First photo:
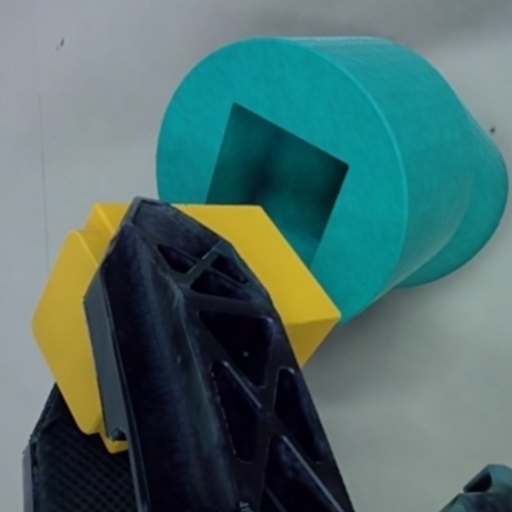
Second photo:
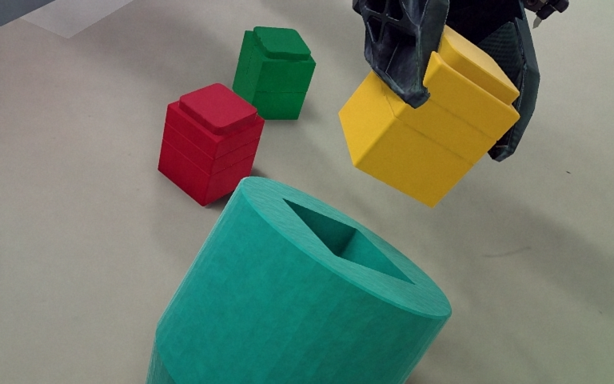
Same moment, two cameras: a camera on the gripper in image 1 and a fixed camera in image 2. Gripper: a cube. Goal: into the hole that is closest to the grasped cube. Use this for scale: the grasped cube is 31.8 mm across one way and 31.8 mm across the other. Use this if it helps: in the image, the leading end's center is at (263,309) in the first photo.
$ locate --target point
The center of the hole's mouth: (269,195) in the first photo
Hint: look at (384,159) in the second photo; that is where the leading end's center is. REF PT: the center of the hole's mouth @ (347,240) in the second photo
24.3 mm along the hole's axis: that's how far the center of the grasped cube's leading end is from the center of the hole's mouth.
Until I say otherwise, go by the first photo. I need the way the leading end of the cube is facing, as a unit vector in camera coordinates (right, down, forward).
[0.67, -0.10, 0.74]
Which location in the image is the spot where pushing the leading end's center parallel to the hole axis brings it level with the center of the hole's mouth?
(317,277)
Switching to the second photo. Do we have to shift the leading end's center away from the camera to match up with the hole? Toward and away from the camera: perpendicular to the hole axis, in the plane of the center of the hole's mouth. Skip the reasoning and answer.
No
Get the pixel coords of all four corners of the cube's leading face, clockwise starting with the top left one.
(337,112), (409,153), (433,209), (353,166)
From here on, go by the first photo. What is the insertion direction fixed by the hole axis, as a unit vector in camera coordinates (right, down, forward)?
[0.47, -0.33, 0.82]
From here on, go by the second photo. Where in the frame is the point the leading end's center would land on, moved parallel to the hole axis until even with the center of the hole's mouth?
(344,221)
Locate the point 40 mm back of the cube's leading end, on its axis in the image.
(468,61)
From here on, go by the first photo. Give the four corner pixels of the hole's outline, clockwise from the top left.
(233,101), (349,165), (303,286), (199,222)
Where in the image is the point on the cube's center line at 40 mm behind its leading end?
(93,331)
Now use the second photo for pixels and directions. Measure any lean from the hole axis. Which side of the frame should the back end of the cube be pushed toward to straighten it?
Left
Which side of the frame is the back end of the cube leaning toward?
Right
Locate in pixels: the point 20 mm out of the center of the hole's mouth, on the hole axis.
(384,183)
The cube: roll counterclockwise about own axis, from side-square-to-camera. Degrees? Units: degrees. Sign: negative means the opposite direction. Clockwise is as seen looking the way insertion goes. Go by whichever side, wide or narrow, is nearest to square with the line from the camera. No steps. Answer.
+31
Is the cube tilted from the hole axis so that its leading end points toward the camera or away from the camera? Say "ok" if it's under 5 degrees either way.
Away
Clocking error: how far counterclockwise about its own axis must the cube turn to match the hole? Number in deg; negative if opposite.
+13
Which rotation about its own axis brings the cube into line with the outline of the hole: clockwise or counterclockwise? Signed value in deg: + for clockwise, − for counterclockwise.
-13
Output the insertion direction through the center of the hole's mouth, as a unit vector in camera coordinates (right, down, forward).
[-0.51, 0.84, 0.18]
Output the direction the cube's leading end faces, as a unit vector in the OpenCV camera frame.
[-0.56, 0.69, 0.45]
